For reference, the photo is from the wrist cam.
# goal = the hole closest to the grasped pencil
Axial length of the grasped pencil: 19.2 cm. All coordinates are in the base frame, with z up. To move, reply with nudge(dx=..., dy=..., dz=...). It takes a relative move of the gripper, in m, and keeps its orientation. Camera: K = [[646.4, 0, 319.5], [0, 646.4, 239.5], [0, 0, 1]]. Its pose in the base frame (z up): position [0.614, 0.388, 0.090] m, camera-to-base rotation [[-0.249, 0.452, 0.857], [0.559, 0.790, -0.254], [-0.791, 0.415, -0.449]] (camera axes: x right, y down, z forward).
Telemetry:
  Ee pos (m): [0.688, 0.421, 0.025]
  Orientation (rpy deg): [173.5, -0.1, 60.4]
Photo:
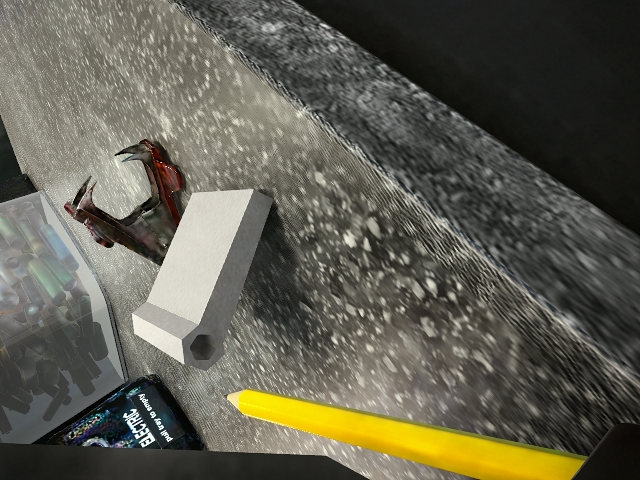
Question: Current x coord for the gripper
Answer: 0.688 m
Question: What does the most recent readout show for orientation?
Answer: [173.5, -0.1, 60.4]
